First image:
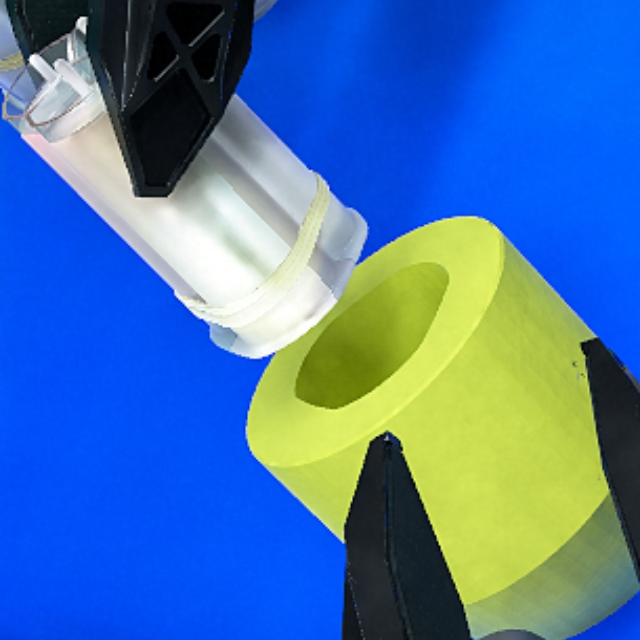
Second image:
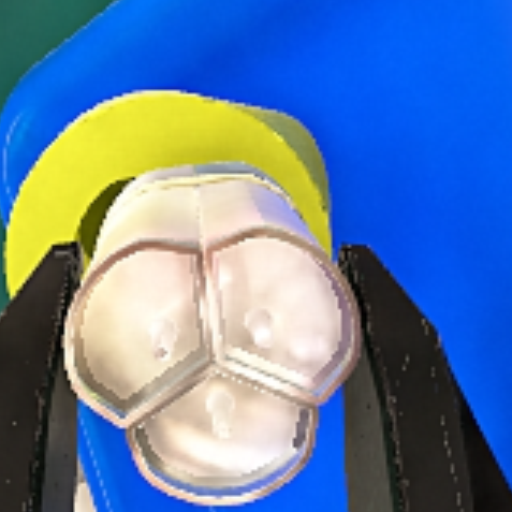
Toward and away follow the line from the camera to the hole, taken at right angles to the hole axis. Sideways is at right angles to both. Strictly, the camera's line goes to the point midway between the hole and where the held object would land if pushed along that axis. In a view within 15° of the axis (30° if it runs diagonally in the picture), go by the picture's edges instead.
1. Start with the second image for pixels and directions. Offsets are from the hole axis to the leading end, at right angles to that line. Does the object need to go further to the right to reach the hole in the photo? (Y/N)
N
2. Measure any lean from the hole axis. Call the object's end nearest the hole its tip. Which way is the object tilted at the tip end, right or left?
Right
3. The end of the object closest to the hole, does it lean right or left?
It leans right.
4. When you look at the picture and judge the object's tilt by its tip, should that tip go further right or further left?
The tip should go further left.
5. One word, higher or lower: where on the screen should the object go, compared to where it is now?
lower
